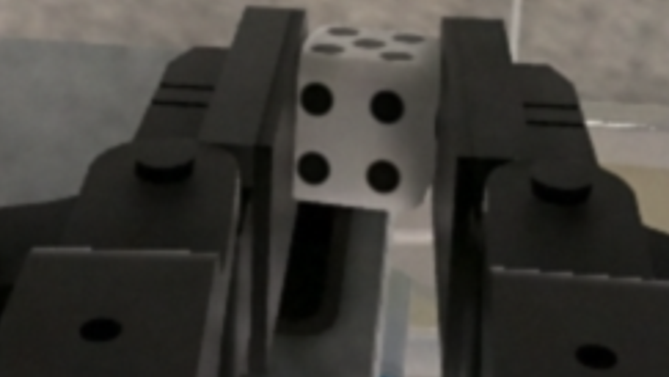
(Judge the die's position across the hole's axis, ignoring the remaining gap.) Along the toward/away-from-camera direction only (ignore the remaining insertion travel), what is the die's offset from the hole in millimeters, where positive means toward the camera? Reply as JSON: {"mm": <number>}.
{"mm": -2}
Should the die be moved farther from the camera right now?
No
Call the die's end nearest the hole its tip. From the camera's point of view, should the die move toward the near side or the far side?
Toward the near side.
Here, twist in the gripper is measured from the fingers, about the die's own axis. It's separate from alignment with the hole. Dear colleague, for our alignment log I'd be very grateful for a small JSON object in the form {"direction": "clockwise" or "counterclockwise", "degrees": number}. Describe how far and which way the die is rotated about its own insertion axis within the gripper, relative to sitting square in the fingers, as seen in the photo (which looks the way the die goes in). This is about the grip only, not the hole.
{"direction": "clockwise", "degrees": 10}
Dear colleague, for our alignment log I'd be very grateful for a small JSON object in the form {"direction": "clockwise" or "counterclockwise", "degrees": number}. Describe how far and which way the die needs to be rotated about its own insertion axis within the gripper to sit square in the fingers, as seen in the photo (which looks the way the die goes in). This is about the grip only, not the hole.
{"direction": "counterclockwise", "degrees": 10}
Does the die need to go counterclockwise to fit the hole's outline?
Yes
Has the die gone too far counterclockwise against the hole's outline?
No
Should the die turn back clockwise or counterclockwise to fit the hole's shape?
counterclockwise
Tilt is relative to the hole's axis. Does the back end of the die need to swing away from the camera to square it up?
No
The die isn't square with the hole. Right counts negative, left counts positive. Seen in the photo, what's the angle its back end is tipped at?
-2°
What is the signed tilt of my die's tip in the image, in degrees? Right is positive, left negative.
-2°
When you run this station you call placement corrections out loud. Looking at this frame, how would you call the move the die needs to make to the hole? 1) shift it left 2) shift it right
1
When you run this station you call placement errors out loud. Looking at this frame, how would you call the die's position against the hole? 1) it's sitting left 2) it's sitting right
2
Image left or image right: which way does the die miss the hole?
Image right
